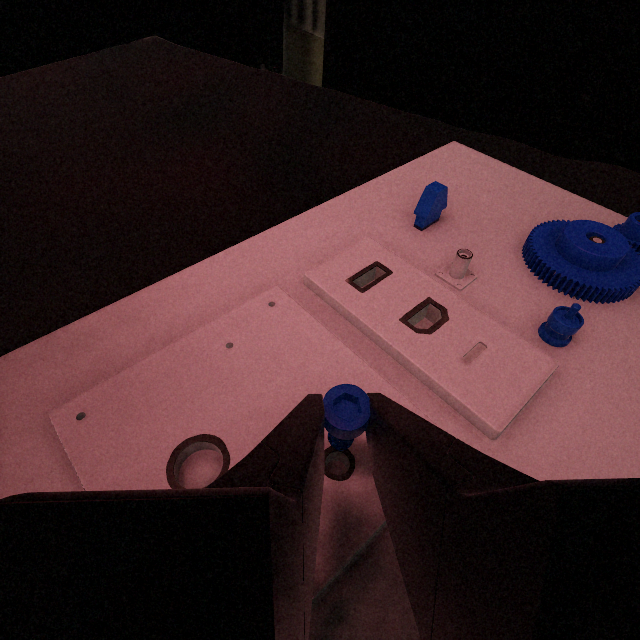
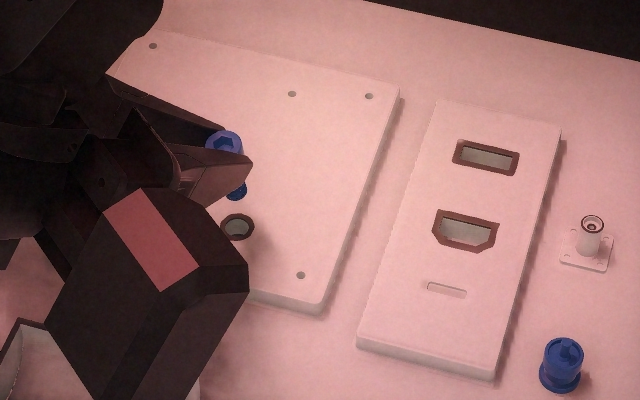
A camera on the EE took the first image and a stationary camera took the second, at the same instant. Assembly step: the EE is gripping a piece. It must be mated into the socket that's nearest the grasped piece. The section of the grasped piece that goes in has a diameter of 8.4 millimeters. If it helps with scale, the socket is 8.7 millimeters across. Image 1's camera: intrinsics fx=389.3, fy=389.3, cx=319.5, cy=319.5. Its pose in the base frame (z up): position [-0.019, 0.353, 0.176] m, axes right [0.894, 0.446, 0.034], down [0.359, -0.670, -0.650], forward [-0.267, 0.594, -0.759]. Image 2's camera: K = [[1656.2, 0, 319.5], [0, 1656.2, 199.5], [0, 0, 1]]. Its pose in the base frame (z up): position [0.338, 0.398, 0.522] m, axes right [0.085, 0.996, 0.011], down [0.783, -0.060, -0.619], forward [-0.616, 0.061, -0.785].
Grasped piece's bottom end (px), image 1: (340, 437)
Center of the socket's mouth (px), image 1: (337, 462)
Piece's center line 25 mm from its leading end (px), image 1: (346, 410)
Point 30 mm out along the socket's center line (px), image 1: (344, 425)
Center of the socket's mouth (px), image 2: (236, 226)
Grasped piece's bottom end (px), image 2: (236, 191)
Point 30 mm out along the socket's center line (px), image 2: (234, 175)
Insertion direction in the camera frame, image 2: [-0.01, 0.62, 0.79]
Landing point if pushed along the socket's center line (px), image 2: (237, 225)
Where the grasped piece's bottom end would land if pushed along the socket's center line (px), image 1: (336, 460)
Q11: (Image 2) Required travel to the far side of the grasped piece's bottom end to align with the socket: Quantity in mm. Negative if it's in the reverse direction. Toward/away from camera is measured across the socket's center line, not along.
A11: -0.6
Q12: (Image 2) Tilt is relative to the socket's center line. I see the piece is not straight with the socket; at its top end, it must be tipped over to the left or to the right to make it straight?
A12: It must be tipped to the right.
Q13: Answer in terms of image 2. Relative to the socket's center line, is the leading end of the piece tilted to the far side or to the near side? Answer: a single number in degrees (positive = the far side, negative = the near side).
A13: 2.9
